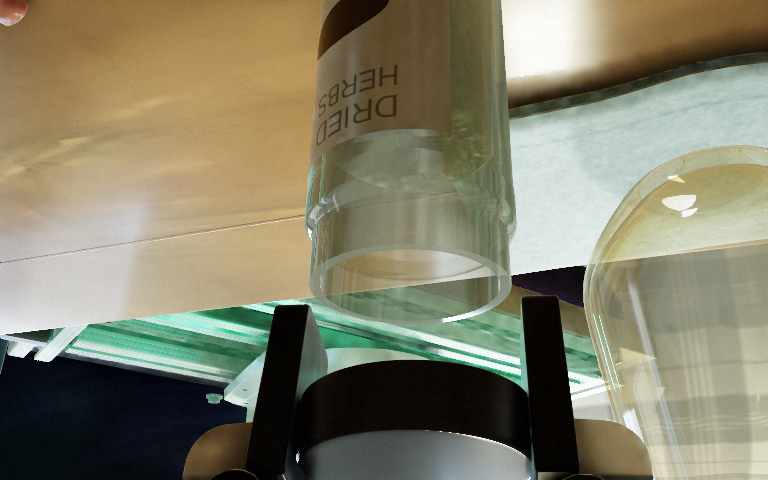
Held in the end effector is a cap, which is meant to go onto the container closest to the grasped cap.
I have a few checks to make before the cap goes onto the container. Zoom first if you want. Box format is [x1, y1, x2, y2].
[240, 80, 640, 480]
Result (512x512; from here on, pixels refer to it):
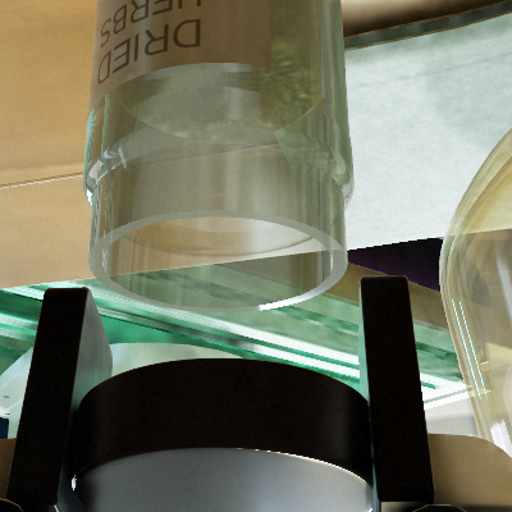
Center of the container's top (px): (217,267)
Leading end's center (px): (225,420)
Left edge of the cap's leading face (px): (79,417)
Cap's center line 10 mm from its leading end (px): (224,486)
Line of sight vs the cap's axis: 68°
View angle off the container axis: 67°
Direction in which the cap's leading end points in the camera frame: [0.03, -0.82, 0.57]
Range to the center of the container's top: 14.3 cm
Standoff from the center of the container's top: 20.2 mm
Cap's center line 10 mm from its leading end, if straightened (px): (224,489)
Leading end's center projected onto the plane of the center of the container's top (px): (225,295)
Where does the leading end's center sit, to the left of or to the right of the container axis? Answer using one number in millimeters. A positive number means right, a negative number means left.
1.3
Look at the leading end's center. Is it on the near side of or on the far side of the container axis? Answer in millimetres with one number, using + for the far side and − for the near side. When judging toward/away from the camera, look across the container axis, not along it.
11.2
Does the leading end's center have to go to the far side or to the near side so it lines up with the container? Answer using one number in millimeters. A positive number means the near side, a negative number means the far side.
11.2
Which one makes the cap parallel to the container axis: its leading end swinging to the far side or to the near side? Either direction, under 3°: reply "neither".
Near side
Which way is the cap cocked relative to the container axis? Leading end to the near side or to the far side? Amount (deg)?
Far side, 8°
